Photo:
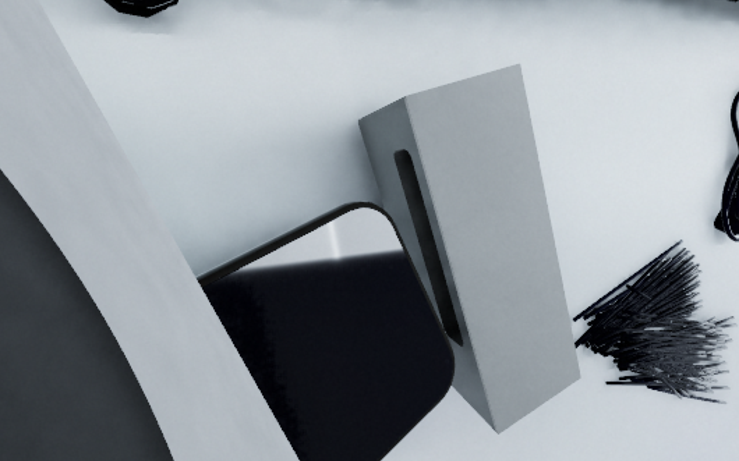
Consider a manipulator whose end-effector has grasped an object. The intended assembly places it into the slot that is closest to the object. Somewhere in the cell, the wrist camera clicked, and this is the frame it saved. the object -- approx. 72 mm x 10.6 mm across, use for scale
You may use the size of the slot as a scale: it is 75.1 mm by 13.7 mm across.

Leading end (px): (418, 284)
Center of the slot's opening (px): (429, 252)
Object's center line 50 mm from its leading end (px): (285, 380)
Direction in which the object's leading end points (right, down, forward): [0.77, -0.43, 0.47]
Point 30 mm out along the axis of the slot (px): (352, 287)
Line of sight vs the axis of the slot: 67.7°
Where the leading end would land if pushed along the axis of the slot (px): (440, 273)
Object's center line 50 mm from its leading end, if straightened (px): (274, 353)

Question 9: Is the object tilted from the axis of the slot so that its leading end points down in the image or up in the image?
Up

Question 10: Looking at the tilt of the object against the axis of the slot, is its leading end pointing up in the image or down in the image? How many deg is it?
Up, 8.6°

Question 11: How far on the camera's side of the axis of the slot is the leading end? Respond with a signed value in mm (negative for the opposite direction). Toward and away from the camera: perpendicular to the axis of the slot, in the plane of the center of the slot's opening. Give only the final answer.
+0.9

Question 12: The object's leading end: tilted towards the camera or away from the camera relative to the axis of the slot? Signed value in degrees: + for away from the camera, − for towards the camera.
+9.9

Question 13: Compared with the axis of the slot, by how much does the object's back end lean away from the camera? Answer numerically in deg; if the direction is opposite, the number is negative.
-9.9

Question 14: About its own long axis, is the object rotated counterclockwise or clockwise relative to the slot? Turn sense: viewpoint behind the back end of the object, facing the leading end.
Counterclockwise
